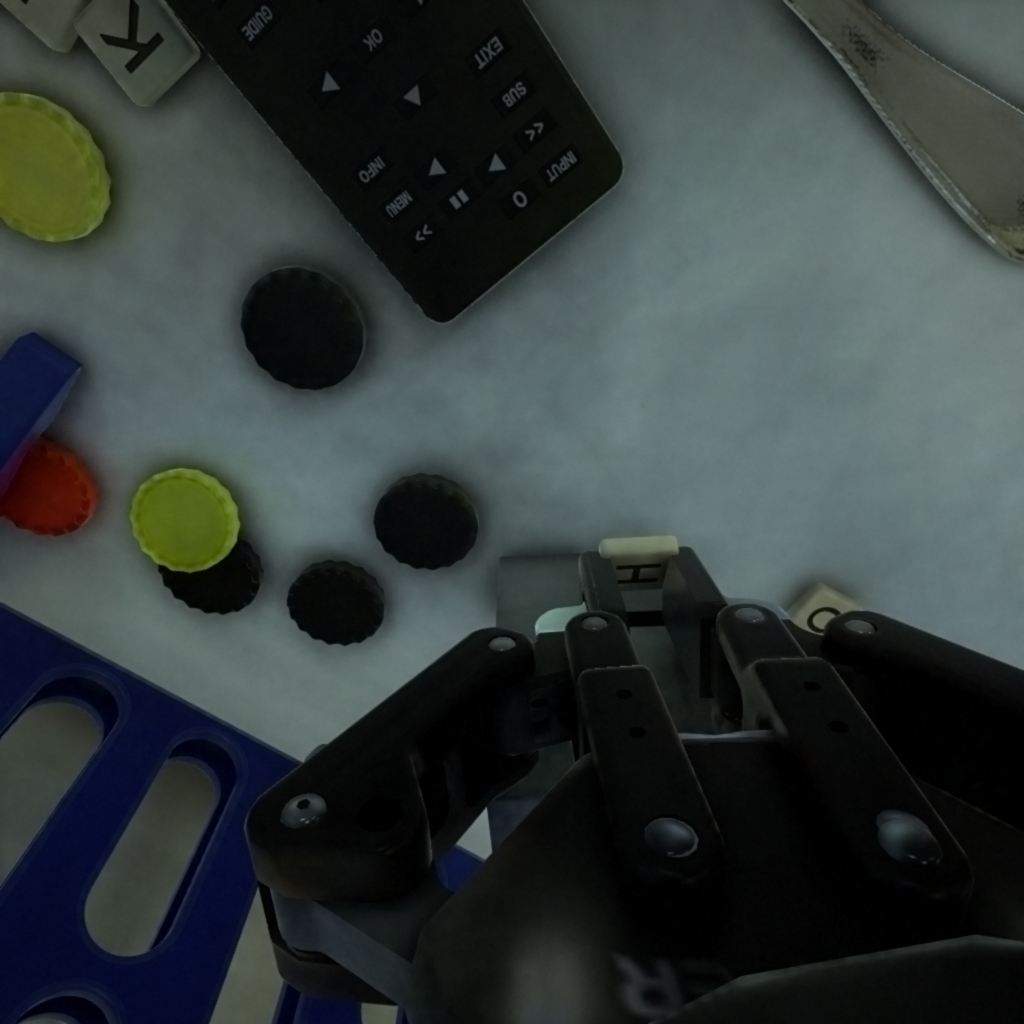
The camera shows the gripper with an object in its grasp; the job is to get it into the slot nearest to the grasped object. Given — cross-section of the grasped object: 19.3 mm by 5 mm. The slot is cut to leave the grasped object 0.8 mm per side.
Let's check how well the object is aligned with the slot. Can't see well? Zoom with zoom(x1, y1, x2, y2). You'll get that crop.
zoom(540, 480, 740, 680)
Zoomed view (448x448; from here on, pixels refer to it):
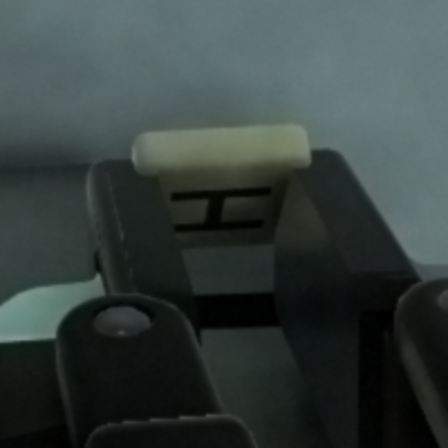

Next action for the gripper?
Tilt the object's tail end 5° to the left and 24° away from the viewer, pivoting on its leading end. Then guide it straight in.
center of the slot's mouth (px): (206, 311)
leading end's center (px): (206, 233)
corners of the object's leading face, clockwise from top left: (124, 220), (282, 212), (289, 247), (129, 256)
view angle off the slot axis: 52°
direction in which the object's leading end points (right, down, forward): [0.04, 0.60, 0.80]
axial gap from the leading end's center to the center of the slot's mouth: 12.0 mm
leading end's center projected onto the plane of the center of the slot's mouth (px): (203, 312)
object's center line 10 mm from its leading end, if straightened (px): (208, 164)
